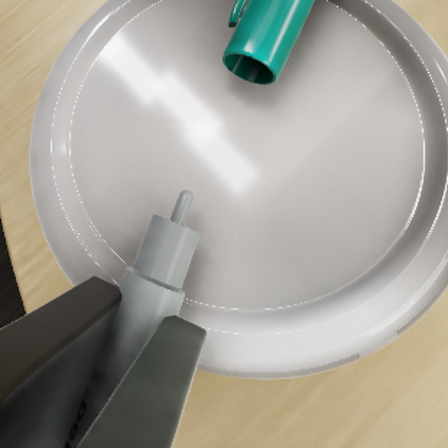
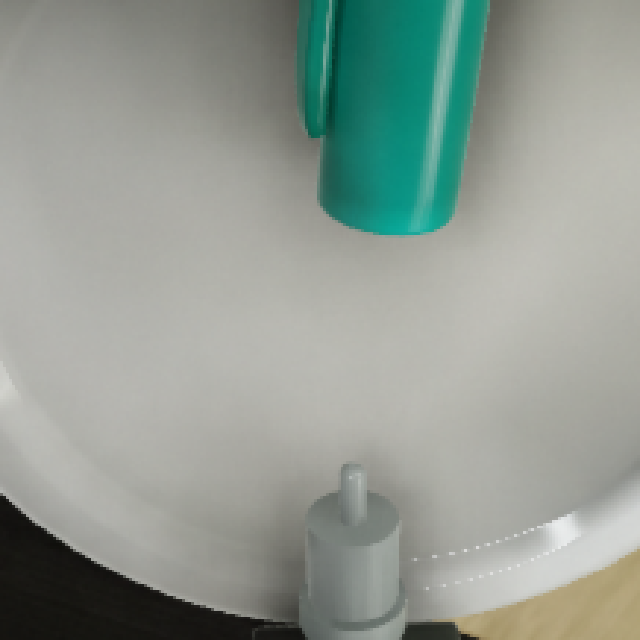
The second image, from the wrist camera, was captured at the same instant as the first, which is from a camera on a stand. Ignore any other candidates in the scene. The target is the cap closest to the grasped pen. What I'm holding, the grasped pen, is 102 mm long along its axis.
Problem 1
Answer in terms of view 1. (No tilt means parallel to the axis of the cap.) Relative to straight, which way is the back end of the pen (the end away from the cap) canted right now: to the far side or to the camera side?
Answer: Camera side
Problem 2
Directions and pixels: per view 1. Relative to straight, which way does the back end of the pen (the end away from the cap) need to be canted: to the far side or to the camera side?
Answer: Far side
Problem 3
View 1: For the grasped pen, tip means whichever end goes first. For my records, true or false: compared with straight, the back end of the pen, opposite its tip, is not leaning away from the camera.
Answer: True
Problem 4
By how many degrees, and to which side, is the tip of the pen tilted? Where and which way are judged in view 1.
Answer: 6° to the left
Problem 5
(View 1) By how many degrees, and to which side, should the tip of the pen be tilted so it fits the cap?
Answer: 6° to the right
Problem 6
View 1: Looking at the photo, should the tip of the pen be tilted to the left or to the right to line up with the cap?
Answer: To the right.
